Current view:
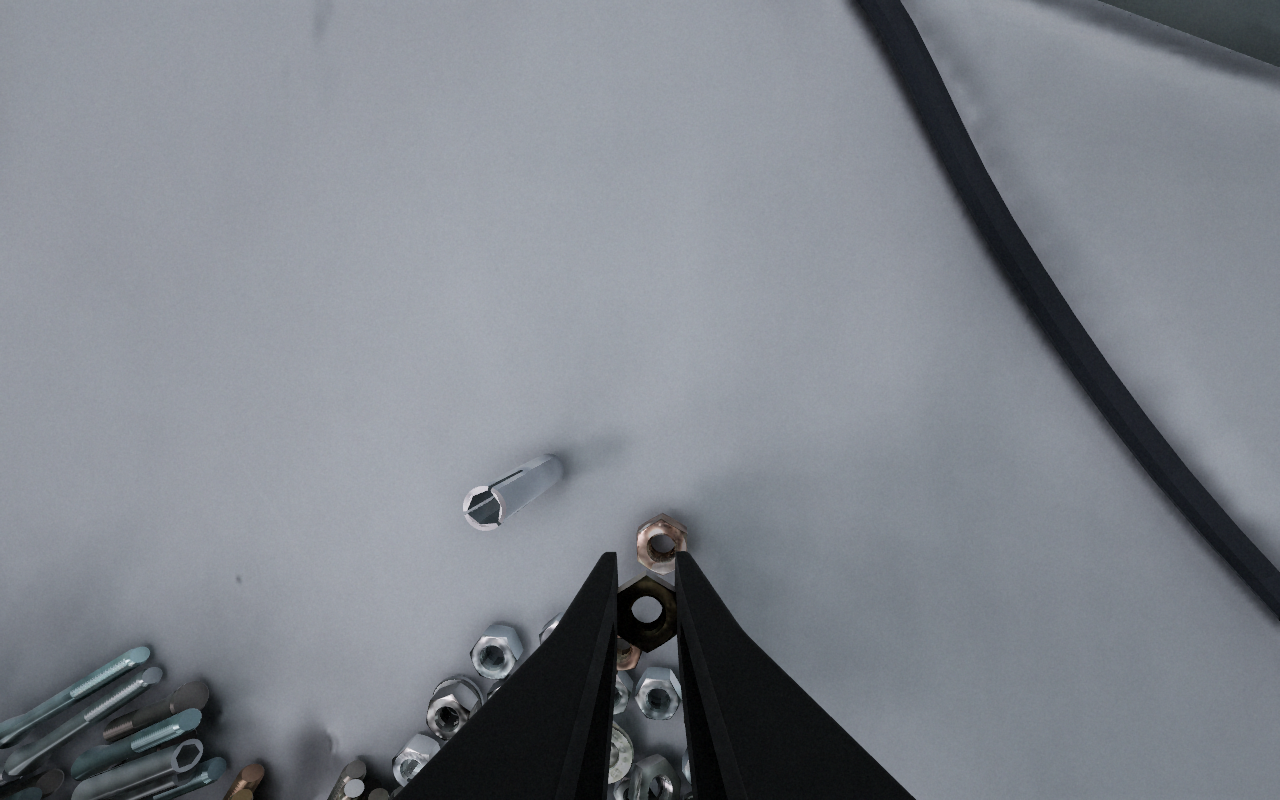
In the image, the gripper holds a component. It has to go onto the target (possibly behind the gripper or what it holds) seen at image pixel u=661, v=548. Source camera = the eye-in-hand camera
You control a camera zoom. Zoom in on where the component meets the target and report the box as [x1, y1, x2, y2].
[490, 480, 720, 710]
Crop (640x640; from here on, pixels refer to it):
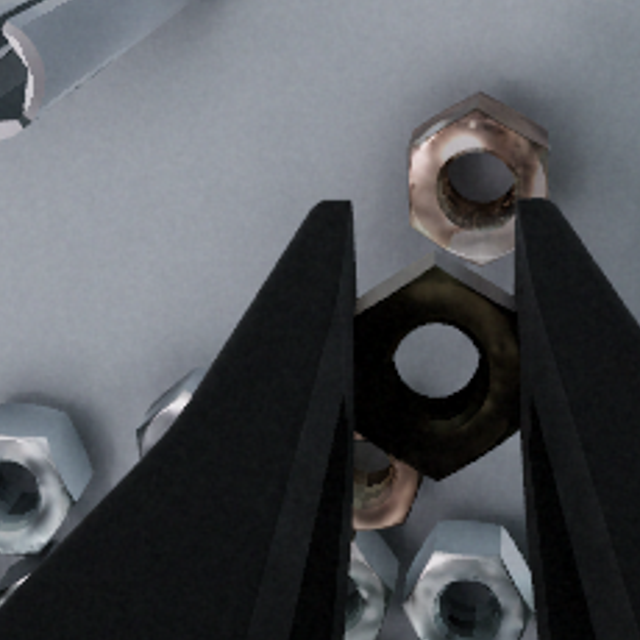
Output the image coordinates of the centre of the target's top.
[478, 190]
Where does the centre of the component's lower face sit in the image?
[436, 348]
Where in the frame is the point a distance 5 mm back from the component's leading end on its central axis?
[436, 366]
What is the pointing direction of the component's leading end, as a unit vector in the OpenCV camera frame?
[0.01, 0.17, 0.99]
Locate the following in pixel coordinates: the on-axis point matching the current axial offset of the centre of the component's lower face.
[460, 309]
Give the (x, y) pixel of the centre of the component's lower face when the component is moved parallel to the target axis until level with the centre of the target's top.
[459, 221]
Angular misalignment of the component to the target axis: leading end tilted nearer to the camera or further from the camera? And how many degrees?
13° further
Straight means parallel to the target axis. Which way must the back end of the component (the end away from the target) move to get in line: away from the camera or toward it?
Away from the camera
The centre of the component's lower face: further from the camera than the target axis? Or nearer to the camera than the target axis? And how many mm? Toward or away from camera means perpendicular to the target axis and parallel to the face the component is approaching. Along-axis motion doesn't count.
4.0 mm further
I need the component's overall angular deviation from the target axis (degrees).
13
